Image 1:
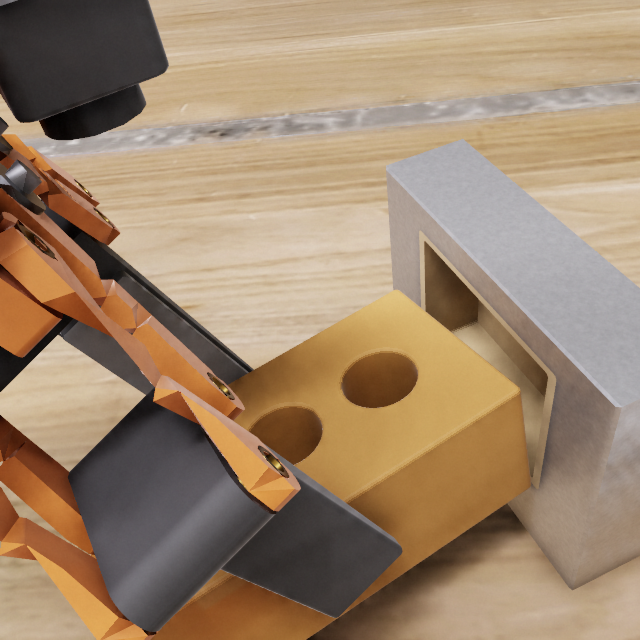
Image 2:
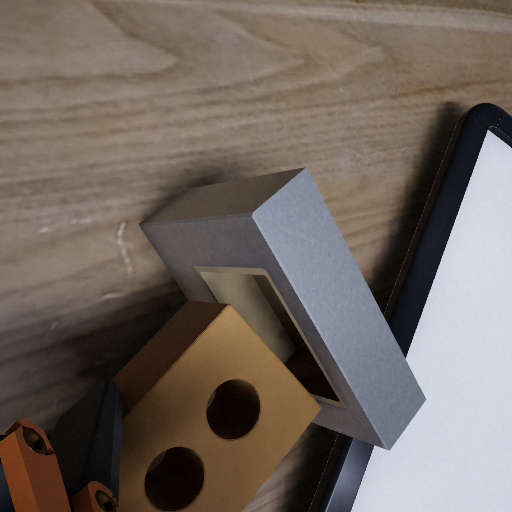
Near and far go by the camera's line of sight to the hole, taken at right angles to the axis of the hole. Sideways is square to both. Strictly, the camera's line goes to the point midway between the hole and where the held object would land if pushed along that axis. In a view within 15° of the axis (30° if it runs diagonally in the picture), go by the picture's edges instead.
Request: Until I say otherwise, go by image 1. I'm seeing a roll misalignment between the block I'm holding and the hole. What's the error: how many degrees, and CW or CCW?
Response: 7° CCW
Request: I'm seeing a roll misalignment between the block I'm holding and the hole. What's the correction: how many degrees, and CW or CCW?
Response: 7° CW
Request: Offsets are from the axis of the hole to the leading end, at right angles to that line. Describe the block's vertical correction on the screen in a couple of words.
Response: Move it up
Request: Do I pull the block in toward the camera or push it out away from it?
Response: Pull it in toward the camera, 1.7 mm.
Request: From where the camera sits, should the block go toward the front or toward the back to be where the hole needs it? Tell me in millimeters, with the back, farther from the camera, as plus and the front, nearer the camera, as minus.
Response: -1.7 mm
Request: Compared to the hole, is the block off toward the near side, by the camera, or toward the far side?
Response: Toward the far side, 1.7 mm.
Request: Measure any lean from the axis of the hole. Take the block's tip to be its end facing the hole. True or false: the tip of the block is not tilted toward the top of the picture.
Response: False
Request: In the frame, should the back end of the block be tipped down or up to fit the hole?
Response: up
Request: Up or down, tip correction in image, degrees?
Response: Down 8°
